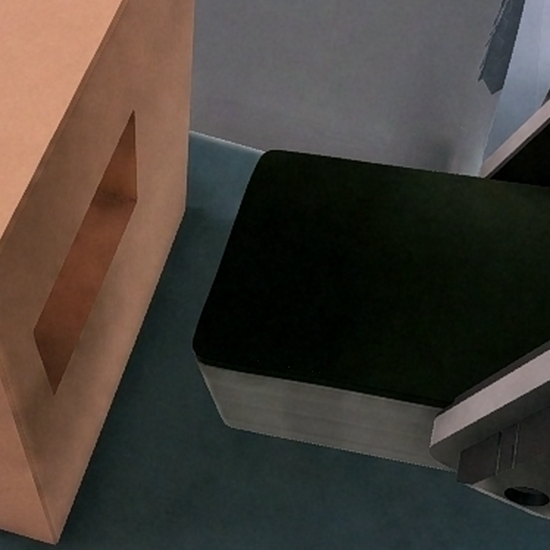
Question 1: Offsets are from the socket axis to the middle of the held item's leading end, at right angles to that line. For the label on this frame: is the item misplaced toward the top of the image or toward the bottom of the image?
Top
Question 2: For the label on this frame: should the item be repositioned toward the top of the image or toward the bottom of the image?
Bottom
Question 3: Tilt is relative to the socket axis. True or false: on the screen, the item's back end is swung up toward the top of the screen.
True
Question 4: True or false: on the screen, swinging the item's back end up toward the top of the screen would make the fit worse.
True
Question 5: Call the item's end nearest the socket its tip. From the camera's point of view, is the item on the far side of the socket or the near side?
The far side
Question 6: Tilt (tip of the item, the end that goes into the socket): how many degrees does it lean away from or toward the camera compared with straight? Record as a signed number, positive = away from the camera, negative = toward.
10.4°
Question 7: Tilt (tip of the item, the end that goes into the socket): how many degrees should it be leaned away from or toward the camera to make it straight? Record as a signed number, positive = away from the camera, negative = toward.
-10.4°
